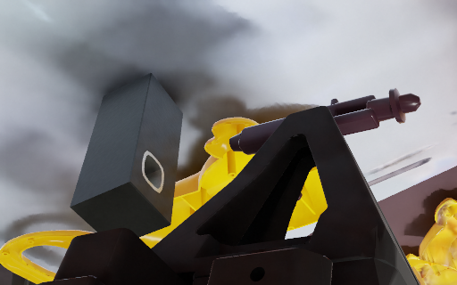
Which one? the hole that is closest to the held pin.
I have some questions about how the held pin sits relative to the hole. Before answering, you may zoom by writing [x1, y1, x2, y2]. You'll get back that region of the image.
[100, 60, 300, 260]
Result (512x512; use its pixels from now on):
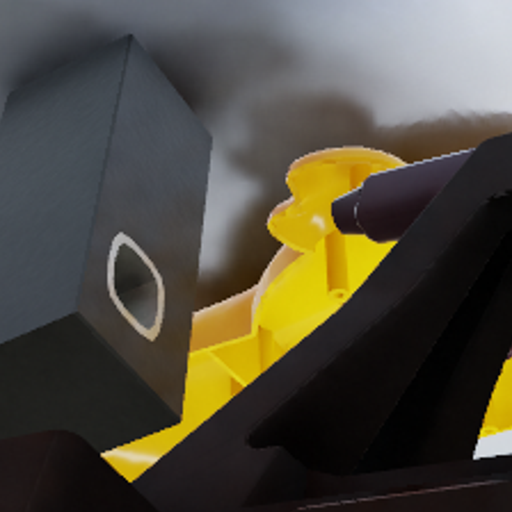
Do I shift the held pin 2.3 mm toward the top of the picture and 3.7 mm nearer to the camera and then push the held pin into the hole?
No. That move goes the wrong way. Swing the held pin's rear end 8 degrees toward the top of the picture and 11 degrees further from the camera, pivoting on its leading end. Shift the held pin 2.3 mm toward the top of the picture and 3.7 mm further from the camera. Then push it straight in.
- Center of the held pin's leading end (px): (341, 217)
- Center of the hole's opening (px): (136, 286)
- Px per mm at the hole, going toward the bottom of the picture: 6.6
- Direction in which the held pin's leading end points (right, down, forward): [-0.85, 0.20, 0.49]
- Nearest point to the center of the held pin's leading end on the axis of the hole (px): (342, 199)
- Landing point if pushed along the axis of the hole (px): (132, 304)
